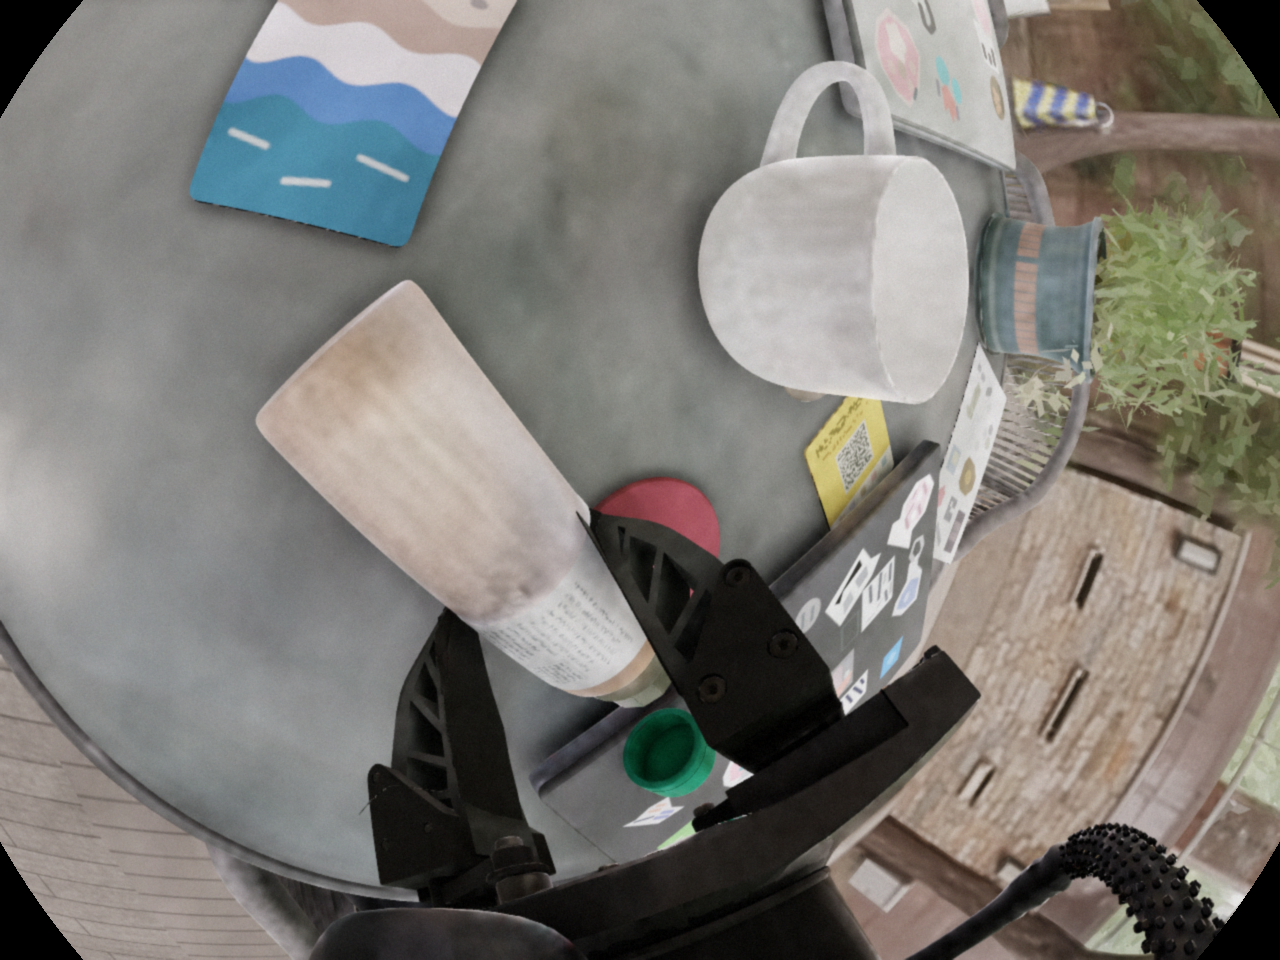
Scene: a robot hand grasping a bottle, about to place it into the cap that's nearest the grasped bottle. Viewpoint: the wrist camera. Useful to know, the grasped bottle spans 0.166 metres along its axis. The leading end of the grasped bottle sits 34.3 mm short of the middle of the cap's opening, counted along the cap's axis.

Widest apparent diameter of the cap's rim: 75 px
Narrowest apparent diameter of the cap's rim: 59 px
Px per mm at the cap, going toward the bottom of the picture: 2.2
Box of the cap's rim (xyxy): [628, 714, 694, 781]
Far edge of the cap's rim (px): (638, 728)
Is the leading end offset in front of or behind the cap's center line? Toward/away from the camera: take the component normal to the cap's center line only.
Behind
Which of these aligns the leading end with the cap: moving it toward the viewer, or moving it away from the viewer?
Toward
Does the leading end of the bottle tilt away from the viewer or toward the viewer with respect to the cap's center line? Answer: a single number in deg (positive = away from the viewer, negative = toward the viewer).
7.2
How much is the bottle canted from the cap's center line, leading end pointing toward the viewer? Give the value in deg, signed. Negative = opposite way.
-7.2
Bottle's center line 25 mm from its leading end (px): (608, 643)
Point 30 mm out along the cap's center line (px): (623, 720)
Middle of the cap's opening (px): (660, 747)
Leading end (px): (638, 669)
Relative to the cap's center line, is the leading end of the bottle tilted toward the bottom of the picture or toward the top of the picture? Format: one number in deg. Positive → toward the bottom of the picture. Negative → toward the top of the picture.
-0.8
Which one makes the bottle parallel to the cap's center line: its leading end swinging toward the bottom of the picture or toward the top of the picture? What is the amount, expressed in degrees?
0.8° down
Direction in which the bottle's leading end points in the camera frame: [0.46, 0.67, 0.58]
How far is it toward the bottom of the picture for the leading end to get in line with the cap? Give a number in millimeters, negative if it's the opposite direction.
20.6
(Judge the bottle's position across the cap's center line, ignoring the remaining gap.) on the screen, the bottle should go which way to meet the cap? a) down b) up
a
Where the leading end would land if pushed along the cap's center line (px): (677, 704)
